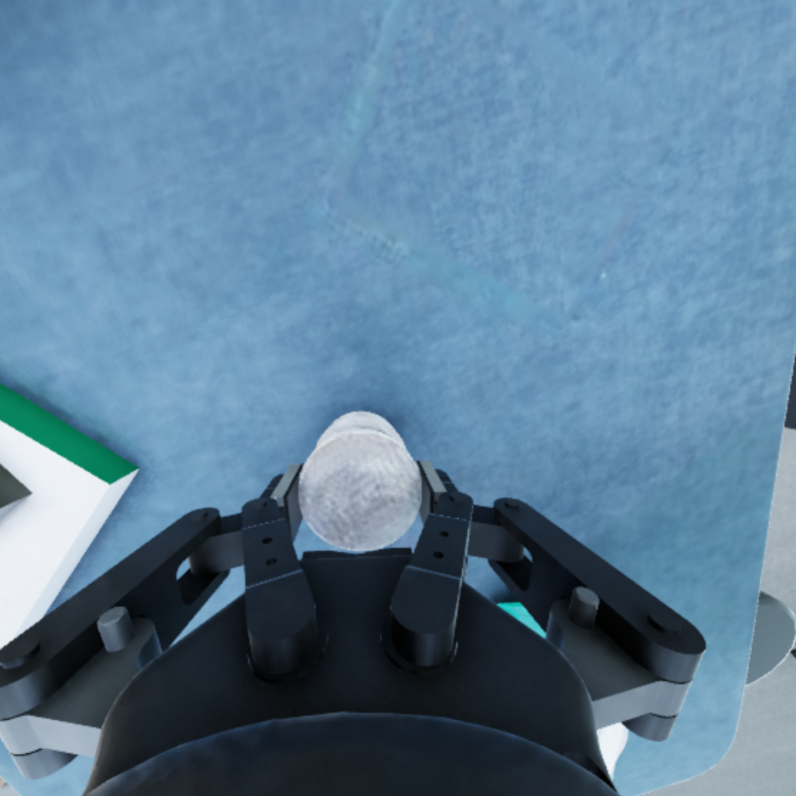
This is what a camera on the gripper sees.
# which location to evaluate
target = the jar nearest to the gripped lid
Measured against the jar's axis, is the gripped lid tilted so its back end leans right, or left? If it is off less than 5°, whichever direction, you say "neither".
neither
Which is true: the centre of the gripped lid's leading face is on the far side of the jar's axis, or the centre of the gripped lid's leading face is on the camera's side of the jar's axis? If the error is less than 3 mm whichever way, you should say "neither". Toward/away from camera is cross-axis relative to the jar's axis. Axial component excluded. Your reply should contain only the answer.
neither
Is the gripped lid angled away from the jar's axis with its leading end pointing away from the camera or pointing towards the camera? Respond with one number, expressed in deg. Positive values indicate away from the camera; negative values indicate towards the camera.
8
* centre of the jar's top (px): (360, 467)
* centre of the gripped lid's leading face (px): (360, 485)
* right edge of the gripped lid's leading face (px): (418, 486)
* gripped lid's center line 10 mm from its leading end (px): (360, 493)
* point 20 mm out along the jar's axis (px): (360, 484)
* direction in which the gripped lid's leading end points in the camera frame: [-0.04, -0.17, 0.98]
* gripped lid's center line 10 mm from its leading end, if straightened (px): (360, 495)
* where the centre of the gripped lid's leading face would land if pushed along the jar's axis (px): (361, 468)
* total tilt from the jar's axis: 8°
